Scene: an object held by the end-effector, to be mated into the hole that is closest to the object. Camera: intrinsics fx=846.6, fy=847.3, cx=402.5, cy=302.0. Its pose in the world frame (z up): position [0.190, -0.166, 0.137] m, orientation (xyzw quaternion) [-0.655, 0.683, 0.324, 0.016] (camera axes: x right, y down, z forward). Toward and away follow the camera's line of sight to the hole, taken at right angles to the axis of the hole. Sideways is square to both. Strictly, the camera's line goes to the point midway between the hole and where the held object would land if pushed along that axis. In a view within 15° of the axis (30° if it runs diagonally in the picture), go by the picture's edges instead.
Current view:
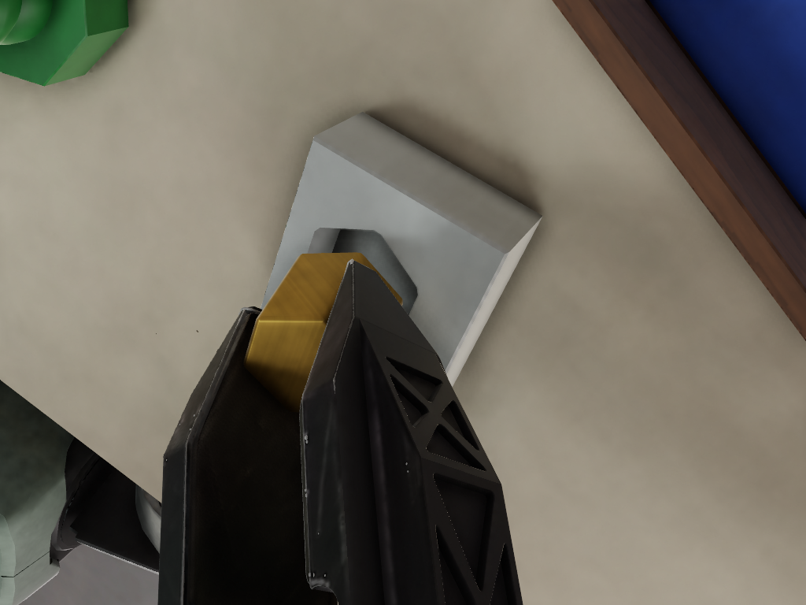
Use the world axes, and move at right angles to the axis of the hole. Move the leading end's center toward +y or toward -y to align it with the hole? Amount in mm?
+y, 0.1 mm

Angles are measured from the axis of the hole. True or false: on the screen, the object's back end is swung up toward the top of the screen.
False

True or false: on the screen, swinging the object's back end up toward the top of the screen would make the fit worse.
False

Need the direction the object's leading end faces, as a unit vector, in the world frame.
[0.17, 0.17, -0.97]

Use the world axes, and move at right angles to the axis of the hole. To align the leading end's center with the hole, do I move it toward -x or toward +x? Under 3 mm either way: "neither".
neither

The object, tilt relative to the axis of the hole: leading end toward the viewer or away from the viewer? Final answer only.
away
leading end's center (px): (343, 298)
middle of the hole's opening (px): (356, 285)
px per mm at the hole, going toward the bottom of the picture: 5.5
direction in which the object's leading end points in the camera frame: [0.26, -0.57, 0.78]
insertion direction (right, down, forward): [0.45, -0.42, 0.79]
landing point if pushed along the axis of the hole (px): (357, 287)
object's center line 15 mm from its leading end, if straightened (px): (298, 336)
